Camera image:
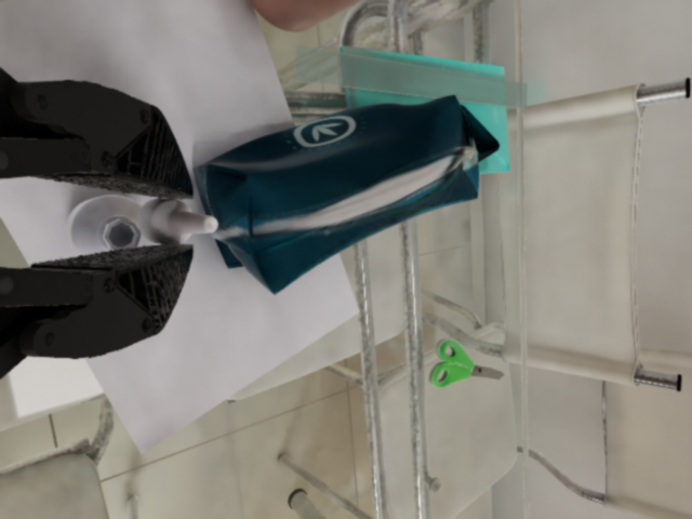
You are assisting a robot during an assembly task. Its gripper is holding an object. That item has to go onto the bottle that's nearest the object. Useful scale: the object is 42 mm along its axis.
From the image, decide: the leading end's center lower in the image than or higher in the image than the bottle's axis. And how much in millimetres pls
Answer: 7 mm higher
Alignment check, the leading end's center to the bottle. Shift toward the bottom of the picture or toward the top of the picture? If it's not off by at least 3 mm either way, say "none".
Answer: down
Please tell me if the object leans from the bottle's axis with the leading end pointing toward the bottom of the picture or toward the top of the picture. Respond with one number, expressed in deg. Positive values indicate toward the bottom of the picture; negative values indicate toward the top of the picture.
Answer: -0.7
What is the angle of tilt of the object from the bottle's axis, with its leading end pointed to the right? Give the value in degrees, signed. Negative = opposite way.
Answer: -14.9
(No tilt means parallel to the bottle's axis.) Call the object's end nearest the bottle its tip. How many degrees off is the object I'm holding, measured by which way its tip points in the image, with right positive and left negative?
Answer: -14.9°
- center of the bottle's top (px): (123, 236)
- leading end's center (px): (159, 221)
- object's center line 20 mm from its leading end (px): (182, 222)
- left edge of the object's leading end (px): (135, 221)
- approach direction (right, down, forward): [-0.55, -0.10, 0.83]
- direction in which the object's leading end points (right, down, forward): [-0.74, -0.09, 0.66]
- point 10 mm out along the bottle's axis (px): (126, 237)
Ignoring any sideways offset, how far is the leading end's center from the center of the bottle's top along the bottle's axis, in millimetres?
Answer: Hard to tell when looking along the axis: probably 0 to 23 mm. A side view would help.
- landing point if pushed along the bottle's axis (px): (152, 220)
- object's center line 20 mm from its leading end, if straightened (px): (168, 222)
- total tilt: 14.9°
